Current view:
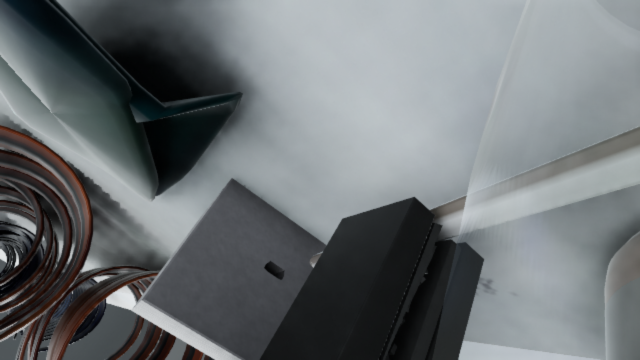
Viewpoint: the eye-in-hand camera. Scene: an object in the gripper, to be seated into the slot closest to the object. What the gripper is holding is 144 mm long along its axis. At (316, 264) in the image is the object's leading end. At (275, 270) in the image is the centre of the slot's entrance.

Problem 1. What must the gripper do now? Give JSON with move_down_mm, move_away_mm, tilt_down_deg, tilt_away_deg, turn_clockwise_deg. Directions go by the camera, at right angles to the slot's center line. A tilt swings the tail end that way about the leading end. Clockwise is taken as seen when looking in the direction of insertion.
{"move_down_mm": -3.4, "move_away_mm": 0.2, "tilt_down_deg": 0, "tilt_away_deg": -6, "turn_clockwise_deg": 0}
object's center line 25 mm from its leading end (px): (363, 248)
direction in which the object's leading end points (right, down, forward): [-0.55, 0.36, 0.75]
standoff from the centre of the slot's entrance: 35 mm
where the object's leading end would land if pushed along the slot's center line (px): (277, 278)
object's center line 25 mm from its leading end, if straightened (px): (357, 250)
